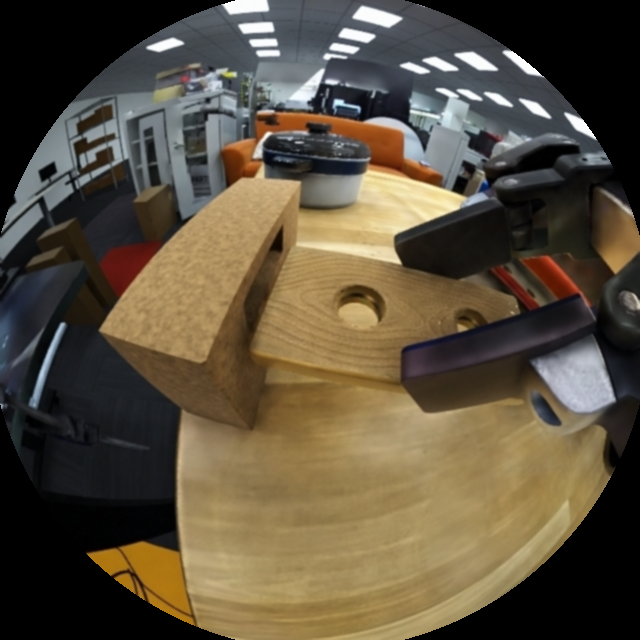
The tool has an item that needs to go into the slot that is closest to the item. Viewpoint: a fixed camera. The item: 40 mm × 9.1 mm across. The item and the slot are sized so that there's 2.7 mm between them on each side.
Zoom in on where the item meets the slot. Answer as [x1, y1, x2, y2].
[130, 160, 490, 520]
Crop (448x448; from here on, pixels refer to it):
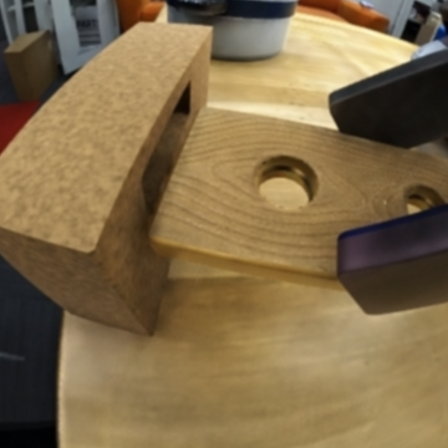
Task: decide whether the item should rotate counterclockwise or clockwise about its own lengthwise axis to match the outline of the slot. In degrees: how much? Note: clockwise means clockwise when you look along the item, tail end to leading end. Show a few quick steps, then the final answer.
Across its leading end, its midline runs from (147, 246) to (200, 116)
Matched to the slot, that would run from (144, 239) to (200, 124)
So it's rolled about 9° counterclockwise
Final answer: 9 degrees clockwise
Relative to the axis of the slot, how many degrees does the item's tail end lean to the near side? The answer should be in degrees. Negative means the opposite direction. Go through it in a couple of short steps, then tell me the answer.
If it were straight, the item would be seen about 78° from end-on
It's seen about 71° from end-on
Its tail end leans 78 - 71 = 7° to the near side, so its leading end points to the far side
Final answer: 7
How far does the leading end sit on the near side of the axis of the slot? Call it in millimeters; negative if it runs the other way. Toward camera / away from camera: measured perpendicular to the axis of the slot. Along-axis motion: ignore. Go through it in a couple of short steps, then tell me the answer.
Leading end at (176, 171), slot at (171, 137)
Gap along the axis ≈ 5.0 mm
Pushed straight in, it lands at (157, 168)
Its miss has a component of 9.1 px to the near side
Scale that way ≈ 0.95 px/mm
Offset = 9.1 / 0.95 = 9.6 mm
Final answer: 9.6
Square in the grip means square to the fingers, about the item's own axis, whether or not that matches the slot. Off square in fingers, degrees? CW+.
-9°
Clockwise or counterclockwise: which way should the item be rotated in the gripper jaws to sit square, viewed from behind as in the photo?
Clockwise
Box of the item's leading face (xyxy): [141, 104, 201, 253]
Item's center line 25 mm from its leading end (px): (279, 190)
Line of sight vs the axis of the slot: 76 degrees
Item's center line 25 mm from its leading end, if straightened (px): (278, 188)
